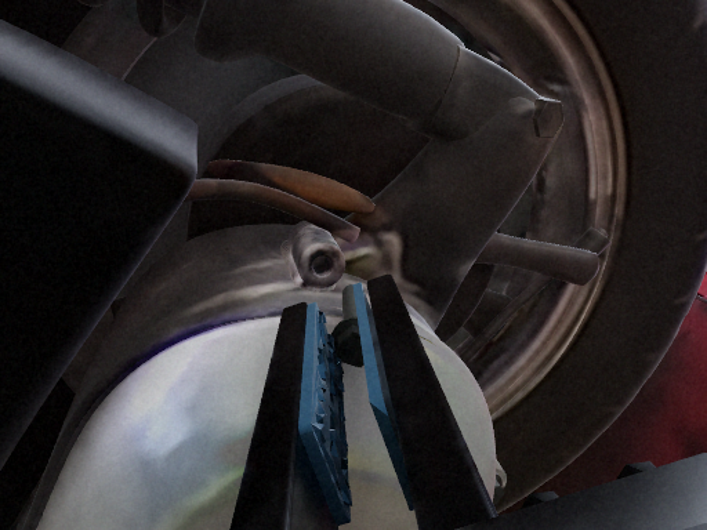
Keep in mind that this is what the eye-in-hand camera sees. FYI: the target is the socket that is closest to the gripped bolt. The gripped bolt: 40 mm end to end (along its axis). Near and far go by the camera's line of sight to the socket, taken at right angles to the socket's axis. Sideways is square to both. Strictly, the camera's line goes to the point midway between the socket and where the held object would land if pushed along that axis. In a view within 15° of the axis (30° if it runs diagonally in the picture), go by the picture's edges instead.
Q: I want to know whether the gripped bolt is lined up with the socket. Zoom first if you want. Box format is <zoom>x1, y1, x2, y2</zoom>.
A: <zoom>290, 230, 430, 370</zoom>
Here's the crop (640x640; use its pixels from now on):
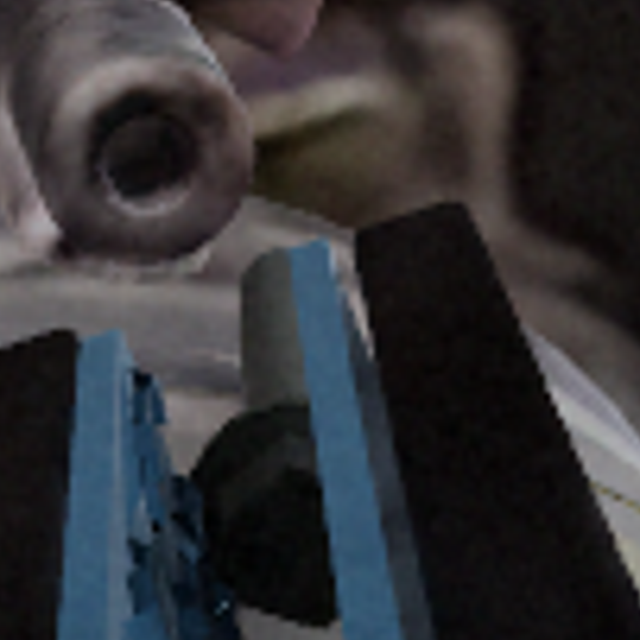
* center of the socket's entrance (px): x=148, y=164
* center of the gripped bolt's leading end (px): x=284, y=288
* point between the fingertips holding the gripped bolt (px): x=273, y=450
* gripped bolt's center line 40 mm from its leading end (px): x=306, y=552
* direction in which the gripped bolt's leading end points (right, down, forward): [-0.03, -0.28, 0.96]
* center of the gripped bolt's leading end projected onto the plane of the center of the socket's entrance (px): x=251, y=224
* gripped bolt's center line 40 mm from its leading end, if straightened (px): x=448, y=598
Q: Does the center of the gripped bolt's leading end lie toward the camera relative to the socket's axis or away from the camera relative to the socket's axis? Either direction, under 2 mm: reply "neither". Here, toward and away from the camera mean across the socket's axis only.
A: away
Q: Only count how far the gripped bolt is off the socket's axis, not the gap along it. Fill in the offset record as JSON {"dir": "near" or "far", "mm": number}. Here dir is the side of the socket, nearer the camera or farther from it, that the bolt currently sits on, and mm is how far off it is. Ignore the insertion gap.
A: {"dir": "far", "mm": 7}
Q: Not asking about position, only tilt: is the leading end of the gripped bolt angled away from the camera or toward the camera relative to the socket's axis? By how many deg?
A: away, 8 deg
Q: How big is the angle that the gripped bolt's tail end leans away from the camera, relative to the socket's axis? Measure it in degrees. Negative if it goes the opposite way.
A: -8
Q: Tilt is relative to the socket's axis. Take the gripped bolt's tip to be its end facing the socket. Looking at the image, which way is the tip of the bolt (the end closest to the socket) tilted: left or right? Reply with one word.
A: right
